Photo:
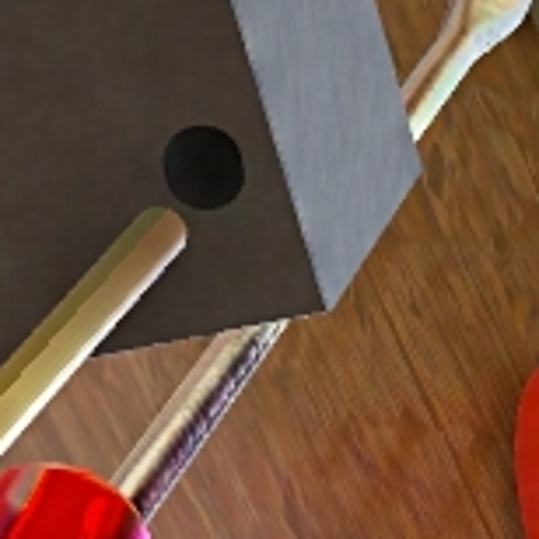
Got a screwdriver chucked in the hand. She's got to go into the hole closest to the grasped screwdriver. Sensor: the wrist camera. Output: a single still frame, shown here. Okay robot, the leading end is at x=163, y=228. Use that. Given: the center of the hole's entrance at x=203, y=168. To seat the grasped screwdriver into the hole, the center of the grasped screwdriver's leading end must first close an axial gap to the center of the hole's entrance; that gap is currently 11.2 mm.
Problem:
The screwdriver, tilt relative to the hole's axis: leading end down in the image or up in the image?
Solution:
Up
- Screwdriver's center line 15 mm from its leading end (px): x=81, y=309
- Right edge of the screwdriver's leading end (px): x=188, y=237
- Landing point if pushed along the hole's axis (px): x=205, y=175
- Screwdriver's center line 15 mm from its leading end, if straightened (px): x=101, y=307
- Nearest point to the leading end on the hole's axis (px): x=160, y=222
